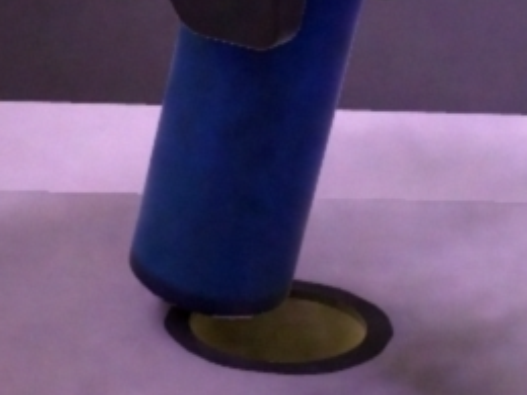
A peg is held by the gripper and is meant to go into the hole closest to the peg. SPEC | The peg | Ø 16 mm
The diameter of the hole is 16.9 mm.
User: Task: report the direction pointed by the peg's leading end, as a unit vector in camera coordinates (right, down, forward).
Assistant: [-0.25, 0.84, 0.48]

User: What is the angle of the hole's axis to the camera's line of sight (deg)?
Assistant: 65°

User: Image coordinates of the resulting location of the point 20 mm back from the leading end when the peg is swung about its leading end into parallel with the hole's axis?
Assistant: (217, 82)

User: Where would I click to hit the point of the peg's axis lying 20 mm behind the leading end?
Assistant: (251, 98)

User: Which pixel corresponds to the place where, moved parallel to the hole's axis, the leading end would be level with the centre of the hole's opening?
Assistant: (208, 302)

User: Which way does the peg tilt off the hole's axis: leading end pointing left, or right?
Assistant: left

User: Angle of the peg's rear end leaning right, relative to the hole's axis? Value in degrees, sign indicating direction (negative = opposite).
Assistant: 9

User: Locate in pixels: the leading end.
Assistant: (209, 275)

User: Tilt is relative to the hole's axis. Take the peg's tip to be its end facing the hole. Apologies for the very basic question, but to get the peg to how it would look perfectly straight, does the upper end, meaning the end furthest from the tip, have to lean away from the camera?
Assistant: Yes

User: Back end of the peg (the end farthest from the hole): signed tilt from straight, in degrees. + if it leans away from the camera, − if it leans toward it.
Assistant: -7°

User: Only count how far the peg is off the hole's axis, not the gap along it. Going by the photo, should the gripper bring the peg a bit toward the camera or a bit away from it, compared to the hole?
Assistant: A bit toward the camera, 4.3 mm.

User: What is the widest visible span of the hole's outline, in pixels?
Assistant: 177 px

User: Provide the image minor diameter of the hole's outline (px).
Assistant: 73 px

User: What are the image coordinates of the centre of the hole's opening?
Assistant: (278, 324)

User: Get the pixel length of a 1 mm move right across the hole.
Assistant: 10.4

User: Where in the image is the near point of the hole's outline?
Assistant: (277, 362)

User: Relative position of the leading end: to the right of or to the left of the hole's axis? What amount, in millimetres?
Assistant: left, 6.9 mm

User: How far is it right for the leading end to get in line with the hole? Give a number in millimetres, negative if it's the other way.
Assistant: 6.9

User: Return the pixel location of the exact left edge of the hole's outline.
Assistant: (188, 320)

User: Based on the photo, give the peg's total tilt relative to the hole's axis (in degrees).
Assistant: 12°
